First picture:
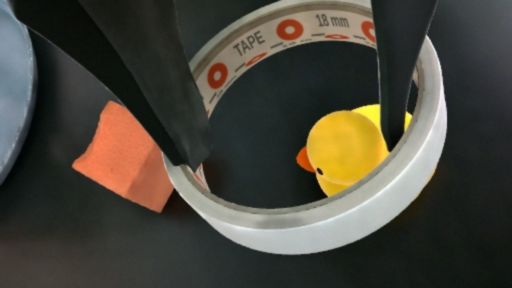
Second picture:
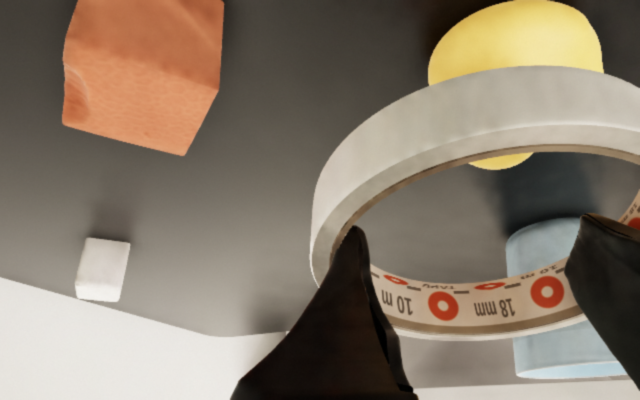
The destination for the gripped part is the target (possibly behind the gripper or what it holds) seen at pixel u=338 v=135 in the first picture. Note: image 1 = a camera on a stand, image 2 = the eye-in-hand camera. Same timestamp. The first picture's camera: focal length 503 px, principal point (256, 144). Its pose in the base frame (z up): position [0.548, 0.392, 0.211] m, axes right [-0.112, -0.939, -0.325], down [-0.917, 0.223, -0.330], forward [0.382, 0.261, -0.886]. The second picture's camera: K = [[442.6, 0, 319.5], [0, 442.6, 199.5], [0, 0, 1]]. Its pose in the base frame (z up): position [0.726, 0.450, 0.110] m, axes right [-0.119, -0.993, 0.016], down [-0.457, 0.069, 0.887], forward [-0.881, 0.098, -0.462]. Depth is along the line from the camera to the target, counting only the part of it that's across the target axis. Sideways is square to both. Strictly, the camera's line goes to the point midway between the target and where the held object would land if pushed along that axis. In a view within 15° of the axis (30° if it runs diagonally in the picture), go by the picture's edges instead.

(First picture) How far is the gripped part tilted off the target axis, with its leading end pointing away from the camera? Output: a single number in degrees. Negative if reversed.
-13
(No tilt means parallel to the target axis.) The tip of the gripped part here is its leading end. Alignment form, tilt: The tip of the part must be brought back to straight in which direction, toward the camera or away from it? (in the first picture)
The tip must be brought back 13° away from the camera.
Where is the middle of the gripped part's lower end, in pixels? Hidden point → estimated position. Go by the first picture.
(304, 127)
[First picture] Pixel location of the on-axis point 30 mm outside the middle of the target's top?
(320, 101)
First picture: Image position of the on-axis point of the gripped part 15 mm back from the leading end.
(290, 100)
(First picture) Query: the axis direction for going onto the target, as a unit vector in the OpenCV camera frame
[0.32, 0.33, 0.89]
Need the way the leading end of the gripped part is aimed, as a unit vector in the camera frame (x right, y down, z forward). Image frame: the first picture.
[0.36, 0.53, 0.77]
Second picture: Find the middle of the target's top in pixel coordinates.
(503, 160)
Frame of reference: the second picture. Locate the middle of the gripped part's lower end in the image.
(478, 209)
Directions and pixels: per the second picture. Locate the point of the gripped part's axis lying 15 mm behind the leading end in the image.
(491, 257)
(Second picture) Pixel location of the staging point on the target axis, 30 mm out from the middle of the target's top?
(528, 262)
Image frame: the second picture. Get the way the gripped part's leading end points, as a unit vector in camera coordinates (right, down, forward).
[0.03, -0.76, 0.65]
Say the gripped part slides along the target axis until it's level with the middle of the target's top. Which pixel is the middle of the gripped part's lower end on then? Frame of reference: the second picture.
(469, 163)
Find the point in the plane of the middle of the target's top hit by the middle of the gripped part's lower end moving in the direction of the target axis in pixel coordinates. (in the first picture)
(313, 142)
